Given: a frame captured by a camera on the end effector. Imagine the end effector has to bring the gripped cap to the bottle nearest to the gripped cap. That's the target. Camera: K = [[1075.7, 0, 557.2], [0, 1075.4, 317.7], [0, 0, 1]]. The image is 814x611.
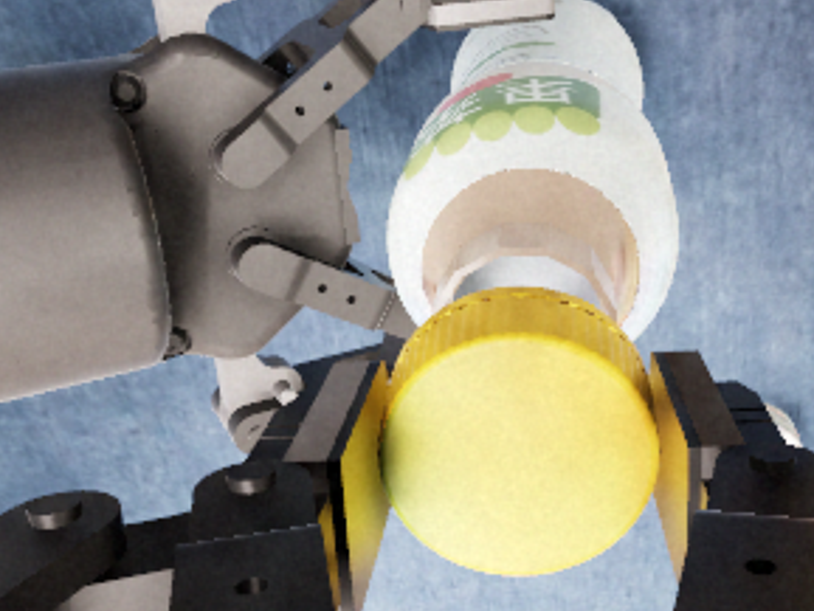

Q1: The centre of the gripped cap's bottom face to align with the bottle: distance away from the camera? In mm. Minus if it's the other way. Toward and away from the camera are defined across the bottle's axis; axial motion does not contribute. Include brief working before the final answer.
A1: Leading end at x=520, y=405, bottle at x=524, y=334
Gap along the axis ≈ 31.7 mm
Pushed straight on, it lands at x=524, y=319
Its miss has a component of 15.8 px towards the camera
Scale that way ≈ 5.13 px/mm
Offset = 15.8 / 5.13 = 3.1 mm
So: 3.1
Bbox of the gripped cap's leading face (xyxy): [389, 284, 649, 514]
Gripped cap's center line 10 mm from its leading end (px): x=519, y=439
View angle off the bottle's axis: 25°
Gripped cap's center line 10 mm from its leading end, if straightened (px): x=518, y=439
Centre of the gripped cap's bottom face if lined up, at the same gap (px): x=521, y=423
